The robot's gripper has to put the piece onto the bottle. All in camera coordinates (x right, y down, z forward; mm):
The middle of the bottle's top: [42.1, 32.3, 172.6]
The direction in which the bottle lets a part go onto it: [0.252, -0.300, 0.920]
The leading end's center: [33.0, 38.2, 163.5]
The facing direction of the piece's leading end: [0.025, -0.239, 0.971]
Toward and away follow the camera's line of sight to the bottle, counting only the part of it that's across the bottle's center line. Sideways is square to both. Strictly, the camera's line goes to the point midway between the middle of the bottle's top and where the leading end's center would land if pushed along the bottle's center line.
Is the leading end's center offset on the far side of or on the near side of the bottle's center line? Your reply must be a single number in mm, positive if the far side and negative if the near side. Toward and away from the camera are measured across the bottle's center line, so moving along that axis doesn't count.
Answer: 2.9

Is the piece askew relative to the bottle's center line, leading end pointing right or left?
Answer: left

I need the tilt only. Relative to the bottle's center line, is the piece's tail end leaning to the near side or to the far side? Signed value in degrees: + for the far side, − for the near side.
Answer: -5

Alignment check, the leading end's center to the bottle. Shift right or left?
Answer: right
